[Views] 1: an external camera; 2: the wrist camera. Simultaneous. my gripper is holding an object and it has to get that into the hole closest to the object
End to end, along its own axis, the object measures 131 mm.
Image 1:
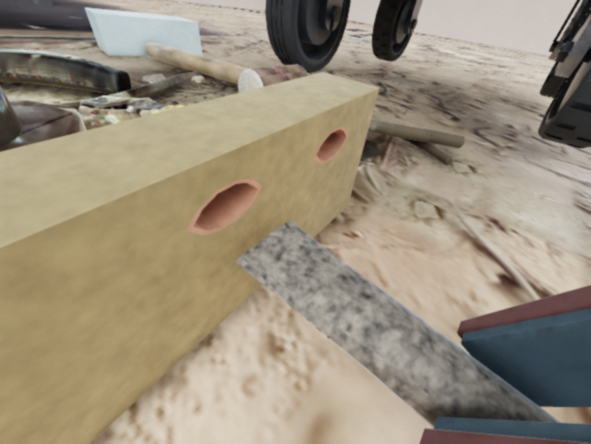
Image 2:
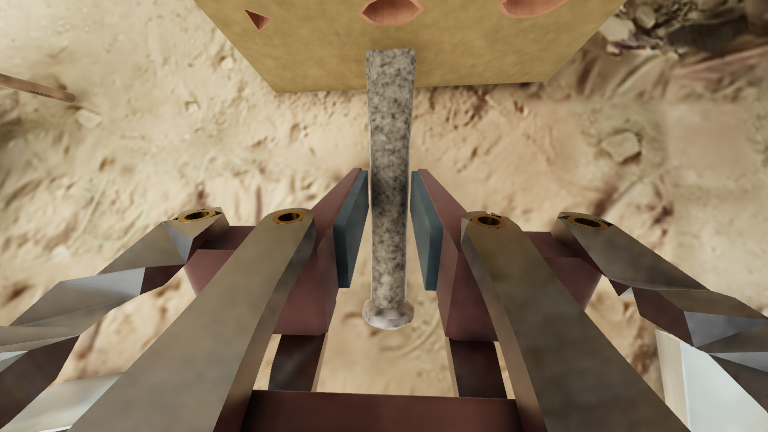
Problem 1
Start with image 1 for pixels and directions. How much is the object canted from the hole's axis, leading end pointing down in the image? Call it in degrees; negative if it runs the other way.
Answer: -7
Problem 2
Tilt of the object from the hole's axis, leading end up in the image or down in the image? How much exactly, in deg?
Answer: Up, 7 degrees
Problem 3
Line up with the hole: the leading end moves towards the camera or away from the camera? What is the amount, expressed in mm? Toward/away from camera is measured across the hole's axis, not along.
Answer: Towards, 3.0 mm
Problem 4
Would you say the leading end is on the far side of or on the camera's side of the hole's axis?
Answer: Far side
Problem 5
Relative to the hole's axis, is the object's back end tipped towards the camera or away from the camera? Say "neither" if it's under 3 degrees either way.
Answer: Away
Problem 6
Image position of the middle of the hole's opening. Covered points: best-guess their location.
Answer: (228, 205)
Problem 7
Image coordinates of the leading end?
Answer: (265, 238)
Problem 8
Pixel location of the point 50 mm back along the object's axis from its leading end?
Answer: (418, 363)
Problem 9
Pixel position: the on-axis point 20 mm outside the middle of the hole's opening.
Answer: (279, 236)
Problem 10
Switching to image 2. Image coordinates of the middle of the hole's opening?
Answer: (390, 11)
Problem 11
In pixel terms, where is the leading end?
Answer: (390, 49)
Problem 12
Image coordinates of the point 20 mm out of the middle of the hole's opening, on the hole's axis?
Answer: (390, 53)
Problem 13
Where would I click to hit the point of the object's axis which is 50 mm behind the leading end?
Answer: (389, 159)
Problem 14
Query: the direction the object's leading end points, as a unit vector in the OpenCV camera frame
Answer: [0.01, -1.00, -0.09]
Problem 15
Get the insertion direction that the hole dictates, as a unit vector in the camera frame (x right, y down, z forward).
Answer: [0.00, -1.00, 0.07]
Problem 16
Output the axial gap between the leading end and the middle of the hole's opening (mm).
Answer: 15.1 mm
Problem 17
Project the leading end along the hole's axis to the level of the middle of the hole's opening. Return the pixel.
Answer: (390, 19)
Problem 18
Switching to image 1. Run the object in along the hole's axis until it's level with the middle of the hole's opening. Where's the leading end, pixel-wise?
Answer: (228, 216)
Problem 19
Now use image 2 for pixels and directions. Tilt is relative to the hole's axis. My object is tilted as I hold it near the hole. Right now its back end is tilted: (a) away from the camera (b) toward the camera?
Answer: a
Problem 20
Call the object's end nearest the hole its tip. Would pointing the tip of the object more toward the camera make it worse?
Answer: Yes
